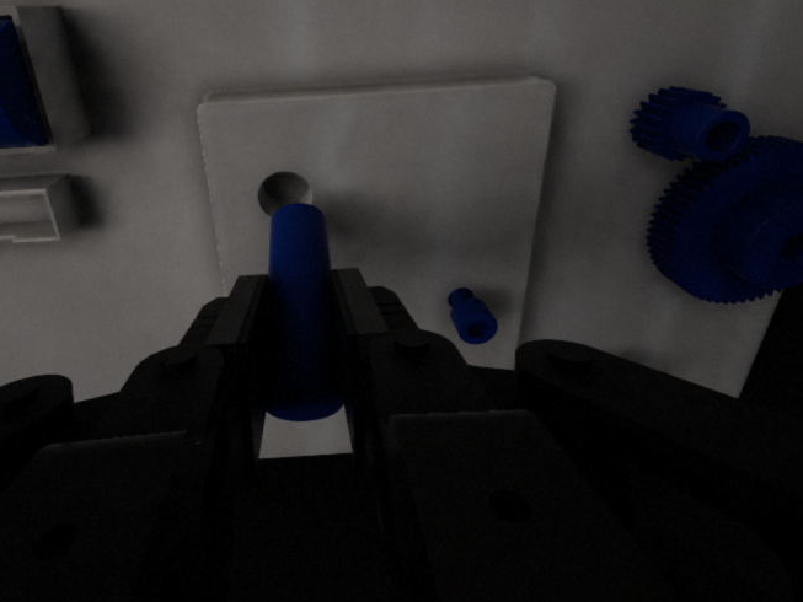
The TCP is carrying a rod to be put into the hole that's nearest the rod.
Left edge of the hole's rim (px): (258, 196)
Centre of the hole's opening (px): (285, 196)
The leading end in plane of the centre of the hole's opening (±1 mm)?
No
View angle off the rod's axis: 46 degrees
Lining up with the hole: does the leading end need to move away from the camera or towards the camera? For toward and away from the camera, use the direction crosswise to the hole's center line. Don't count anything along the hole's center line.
Towards
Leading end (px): (298, 222)
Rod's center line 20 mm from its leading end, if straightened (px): (298, 261)
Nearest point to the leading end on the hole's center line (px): (284, 214)
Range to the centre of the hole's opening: 13.0 cm
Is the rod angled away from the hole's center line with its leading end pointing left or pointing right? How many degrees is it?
2 degrees left
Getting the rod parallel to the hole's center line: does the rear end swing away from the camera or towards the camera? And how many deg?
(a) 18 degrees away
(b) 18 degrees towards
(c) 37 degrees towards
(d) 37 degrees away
b
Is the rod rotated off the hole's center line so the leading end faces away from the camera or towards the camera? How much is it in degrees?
18 degrees towards
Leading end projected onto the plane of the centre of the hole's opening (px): (298, 203)
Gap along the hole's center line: 12 mm
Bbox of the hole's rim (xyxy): [258, 171, 311, 220]
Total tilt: 18 degrees
